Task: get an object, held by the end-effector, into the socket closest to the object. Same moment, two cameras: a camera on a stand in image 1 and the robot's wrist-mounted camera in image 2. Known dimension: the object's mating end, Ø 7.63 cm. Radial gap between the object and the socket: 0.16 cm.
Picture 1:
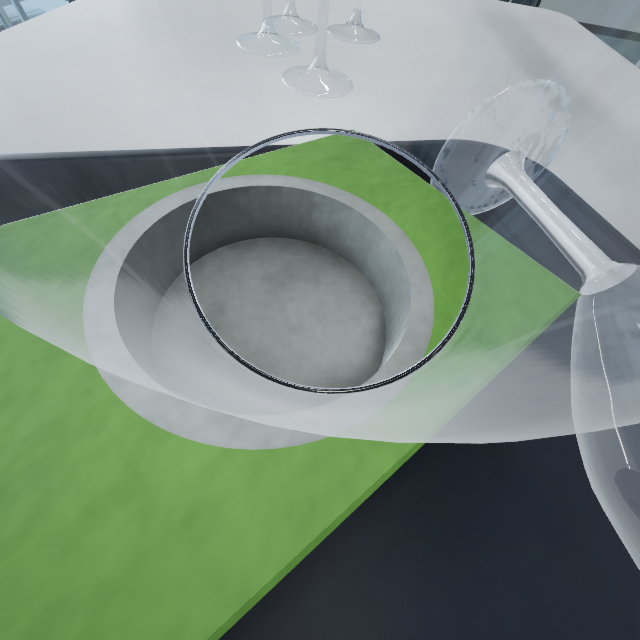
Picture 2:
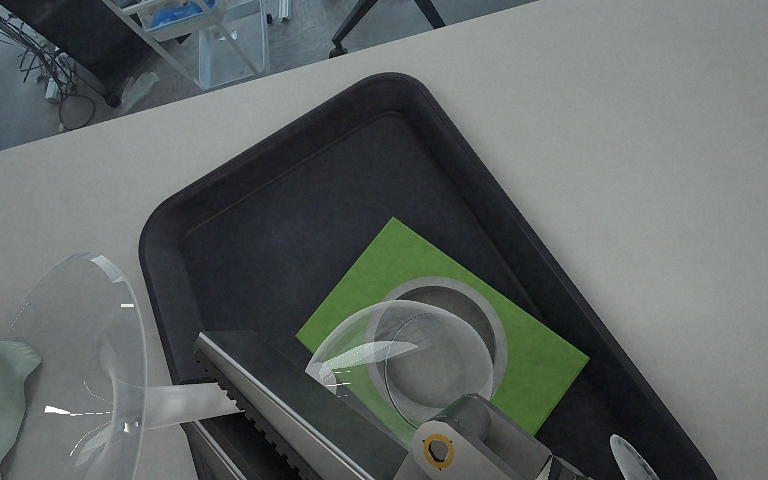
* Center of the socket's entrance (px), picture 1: (272, 270)
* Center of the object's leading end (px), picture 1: (331, 247)
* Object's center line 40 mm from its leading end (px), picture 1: (363, 74)
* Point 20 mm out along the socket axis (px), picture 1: (268, 210)
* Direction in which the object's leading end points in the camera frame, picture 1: [-0.05, 0.25, 0.97]
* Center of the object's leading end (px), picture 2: (435, 371)
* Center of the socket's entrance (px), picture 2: (433, 346)
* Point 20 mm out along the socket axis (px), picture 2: (429, 344)
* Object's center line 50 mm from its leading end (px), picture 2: (395, 376)
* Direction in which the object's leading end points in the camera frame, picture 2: [0.51, 0.23, 0.83]
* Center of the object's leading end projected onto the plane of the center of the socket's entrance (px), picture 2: (437, 370)
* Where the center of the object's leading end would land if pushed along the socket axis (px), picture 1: (326, 278)
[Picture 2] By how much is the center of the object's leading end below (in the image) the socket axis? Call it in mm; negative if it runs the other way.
15.3
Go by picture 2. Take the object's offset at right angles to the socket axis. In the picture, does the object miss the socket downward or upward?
It misses downward in the picture.
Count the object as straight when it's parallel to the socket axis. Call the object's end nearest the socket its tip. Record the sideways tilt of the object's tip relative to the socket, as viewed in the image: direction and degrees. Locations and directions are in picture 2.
Right, 18°
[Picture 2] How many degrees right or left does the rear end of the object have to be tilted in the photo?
18° right.
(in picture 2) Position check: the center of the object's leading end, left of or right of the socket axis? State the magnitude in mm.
Right, 2.2 mm
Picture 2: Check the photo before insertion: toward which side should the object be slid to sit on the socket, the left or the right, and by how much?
The left, 2.2 mm
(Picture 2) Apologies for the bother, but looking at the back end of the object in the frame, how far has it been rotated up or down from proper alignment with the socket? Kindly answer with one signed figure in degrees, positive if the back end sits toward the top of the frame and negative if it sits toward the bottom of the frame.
-2°
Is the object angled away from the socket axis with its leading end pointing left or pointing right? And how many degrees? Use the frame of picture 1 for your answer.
Right, 2 deg
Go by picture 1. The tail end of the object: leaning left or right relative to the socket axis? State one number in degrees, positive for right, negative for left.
-2
